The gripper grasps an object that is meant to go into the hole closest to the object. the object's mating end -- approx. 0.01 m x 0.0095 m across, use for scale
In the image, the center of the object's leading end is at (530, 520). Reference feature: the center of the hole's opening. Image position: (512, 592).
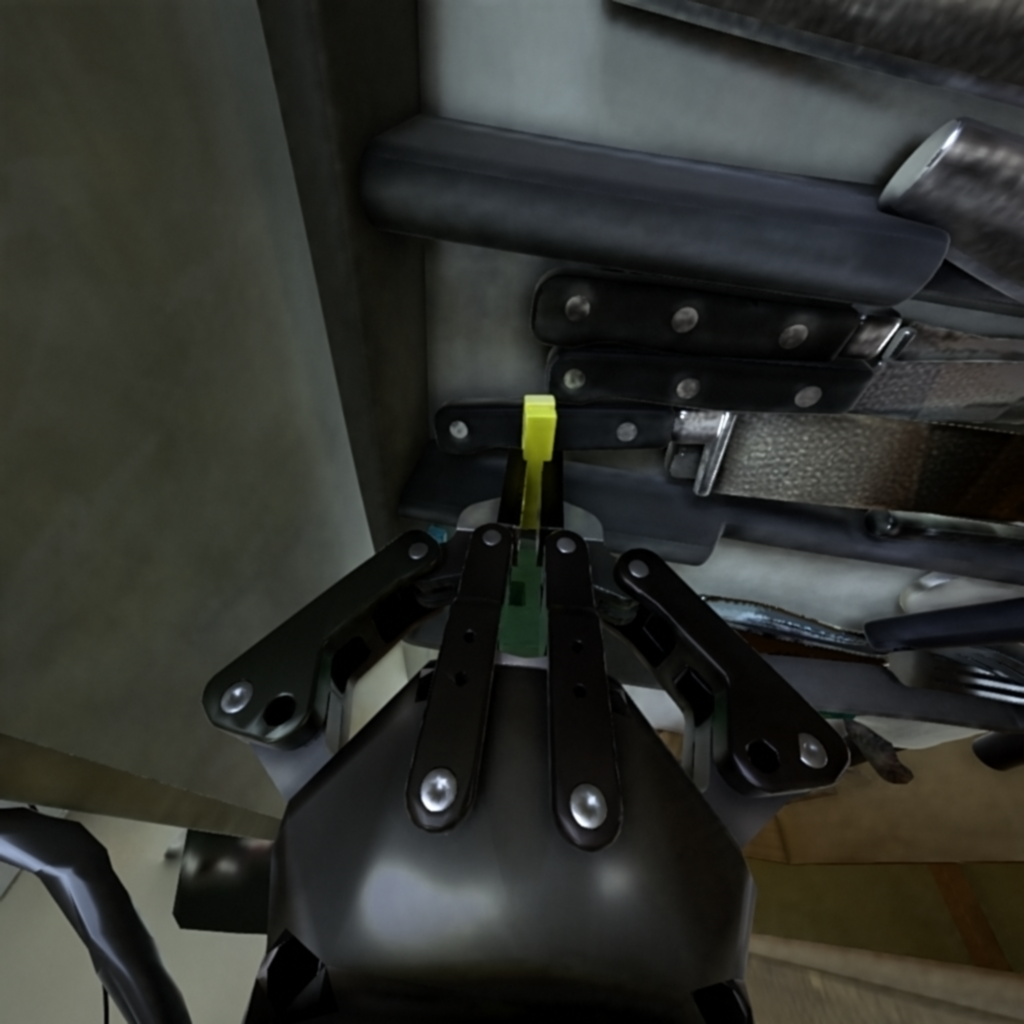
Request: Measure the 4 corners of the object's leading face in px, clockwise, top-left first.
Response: (518, 511), (540, 511), (543, 529), (520, 530)
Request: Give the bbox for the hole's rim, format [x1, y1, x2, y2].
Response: [498, 579, 525, 606]
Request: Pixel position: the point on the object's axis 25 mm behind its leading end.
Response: (534, 478)
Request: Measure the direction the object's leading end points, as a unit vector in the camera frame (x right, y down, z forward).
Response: [-0.02, 0.65, 0.76]
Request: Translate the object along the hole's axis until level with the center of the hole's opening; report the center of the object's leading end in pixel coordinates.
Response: (512, 593)
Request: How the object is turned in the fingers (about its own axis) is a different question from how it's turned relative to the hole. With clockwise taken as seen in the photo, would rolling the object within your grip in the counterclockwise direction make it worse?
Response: Yes
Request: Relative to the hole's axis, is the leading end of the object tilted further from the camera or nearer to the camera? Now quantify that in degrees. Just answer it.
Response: 4 deg further
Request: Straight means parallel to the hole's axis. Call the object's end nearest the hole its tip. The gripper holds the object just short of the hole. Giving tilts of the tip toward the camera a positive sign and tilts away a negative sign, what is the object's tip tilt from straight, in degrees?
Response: -4°
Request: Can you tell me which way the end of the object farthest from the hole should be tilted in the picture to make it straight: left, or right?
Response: Right
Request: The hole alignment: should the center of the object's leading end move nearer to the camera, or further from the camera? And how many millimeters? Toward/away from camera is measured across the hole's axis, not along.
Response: 0 mm
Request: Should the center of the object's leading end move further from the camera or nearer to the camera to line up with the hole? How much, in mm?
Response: 0 mm
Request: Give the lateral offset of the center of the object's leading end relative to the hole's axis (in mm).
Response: 0
